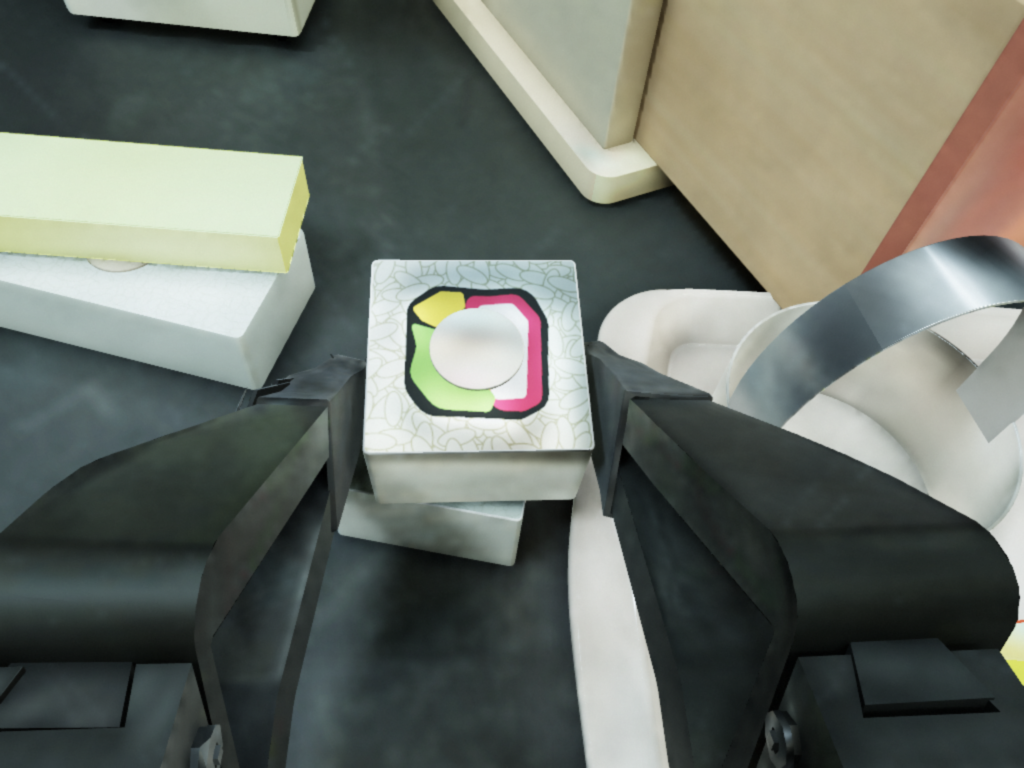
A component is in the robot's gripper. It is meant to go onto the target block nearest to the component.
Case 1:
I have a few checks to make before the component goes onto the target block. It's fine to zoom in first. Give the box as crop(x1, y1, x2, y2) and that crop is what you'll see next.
crop(150, 140, 700, 690)
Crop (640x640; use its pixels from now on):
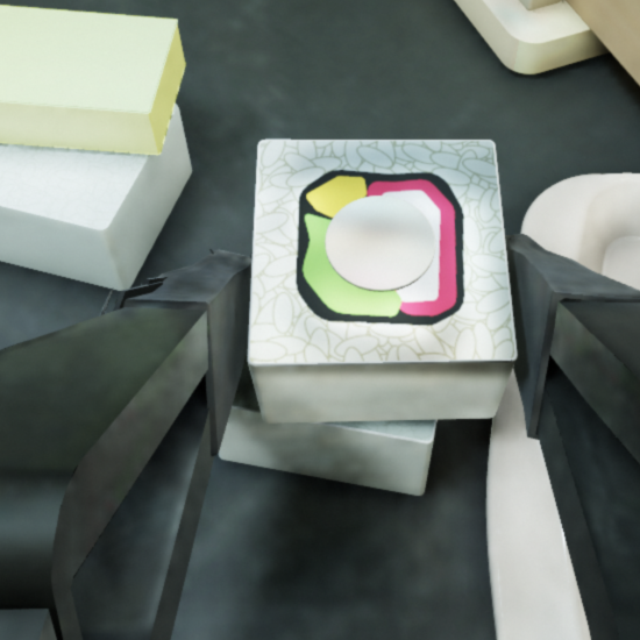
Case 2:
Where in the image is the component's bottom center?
[377, 315]
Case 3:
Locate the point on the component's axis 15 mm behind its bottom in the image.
[379, 271]
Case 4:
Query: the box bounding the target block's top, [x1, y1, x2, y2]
[198, 222, 466, 443]
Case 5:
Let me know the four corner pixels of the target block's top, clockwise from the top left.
[260, 222], [466, 258], [434, 443], [198, 400]
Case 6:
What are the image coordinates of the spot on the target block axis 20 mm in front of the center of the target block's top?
[339, 255]
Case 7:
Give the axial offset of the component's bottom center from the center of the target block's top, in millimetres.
3.5
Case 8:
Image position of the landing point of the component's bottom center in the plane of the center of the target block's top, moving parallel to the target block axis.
[377, 326]
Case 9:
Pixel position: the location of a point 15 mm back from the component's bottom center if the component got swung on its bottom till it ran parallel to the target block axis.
[379, 262]
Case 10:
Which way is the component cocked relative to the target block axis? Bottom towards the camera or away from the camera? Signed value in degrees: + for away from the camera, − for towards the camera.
6
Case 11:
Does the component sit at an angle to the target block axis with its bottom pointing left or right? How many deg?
0 degrees
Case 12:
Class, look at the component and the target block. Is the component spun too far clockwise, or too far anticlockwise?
anticlockwise
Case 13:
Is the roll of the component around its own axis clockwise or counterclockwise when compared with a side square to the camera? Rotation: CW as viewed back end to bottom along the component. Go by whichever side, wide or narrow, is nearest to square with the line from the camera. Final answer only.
counterclockwise
